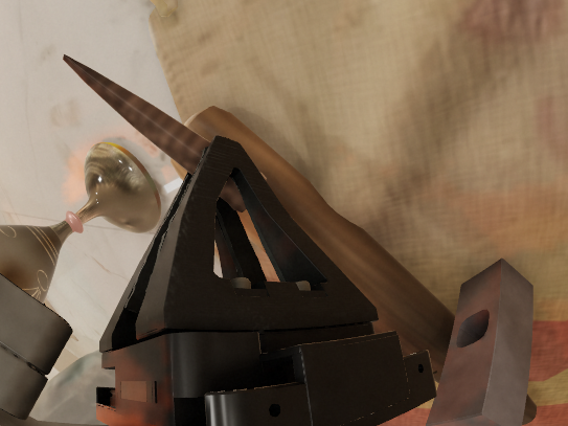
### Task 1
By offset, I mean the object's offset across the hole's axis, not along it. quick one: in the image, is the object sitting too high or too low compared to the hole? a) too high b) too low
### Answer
b

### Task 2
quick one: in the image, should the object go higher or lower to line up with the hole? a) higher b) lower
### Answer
a

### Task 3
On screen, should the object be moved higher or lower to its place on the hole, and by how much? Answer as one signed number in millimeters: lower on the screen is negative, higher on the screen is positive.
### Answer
+10.7 mm

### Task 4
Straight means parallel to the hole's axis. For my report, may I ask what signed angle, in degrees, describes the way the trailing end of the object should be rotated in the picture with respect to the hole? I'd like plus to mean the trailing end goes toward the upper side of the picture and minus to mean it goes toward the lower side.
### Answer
+2°

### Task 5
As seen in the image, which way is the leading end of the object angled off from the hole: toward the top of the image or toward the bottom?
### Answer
top

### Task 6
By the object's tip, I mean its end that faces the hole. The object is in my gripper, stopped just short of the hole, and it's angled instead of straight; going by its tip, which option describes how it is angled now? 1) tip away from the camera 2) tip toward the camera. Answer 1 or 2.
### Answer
1

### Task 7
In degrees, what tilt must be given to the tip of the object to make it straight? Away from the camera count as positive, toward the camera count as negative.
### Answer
-15°
